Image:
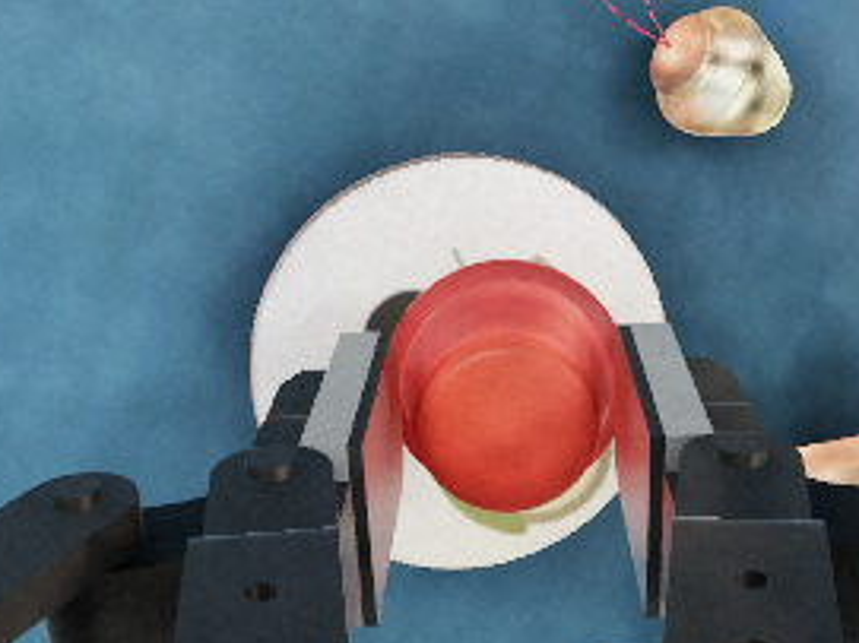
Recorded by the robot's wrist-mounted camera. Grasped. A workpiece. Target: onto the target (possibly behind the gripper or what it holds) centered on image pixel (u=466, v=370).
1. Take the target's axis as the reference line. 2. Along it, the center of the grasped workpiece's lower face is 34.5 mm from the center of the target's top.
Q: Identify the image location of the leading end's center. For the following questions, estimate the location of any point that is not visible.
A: (506, 378)
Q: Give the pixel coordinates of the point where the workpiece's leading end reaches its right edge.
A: (628, 379)
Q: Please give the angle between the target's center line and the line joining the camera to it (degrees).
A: 15 deg
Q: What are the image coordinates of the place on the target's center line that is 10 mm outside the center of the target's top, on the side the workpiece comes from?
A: (477, 383)
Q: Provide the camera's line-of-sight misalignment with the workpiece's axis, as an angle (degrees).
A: 13 deg
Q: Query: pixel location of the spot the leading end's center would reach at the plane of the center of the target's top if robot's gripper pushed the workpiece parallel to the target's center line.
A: (465, 335)
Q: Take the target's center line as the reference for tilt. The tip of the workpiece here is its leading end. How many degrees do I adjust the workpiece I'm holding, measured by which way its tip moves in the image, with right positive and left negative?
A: -11°
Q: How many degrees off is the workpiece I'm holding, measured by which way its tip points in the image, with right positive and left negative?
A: 11°
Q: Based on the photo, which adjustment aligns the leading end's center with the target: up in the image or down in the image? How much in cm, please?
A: Down, 0.60 cm
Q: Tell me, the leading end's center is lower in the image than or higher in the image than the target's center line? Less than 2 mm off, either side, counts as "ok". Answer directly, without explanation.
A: Higher
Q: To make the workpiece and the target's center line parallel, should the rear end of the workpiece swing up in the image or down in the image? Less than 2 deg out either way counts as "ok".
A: ok
